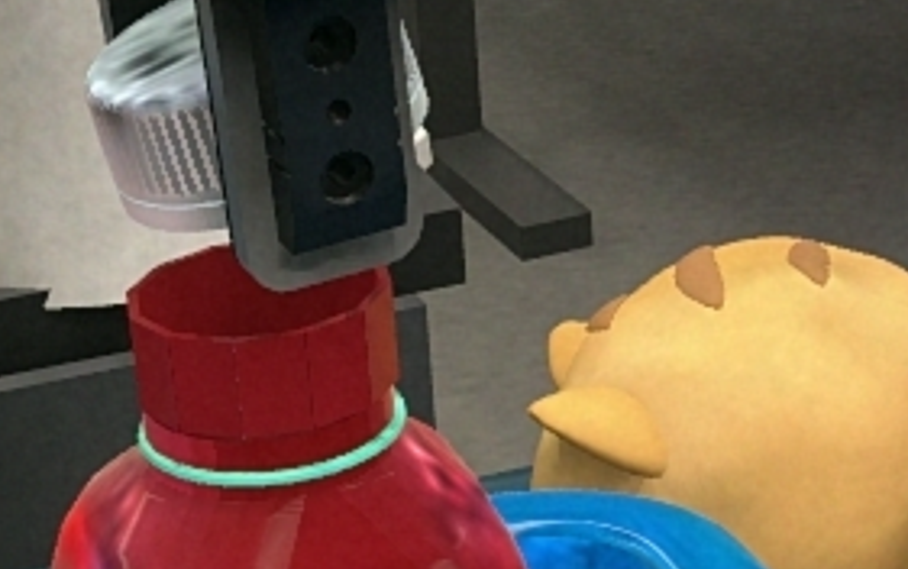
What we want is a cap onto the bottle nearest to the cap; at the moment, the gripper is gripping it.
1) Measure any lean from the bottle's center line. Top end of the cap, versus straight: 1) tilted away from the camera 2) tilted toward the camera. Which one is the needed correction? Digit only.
1

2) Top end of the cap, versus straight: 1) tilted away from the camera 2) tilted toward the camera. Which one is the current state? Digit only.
2

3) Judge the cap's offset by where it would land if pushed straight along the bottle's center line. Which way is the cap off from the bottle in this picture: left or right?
right

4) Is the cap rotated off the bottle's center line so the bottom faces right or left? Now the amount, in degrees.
Right, 13°
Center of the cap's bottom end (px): [273, 149]
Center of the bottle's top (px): [257, 287]
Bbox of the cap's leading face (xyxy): [123, 70, 428, 232]
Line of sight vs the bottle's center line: 68°
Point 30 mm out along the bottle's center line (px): [233, 61]
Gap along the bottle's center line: 17.7 mm
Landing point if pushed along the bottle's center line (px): [286, 280]
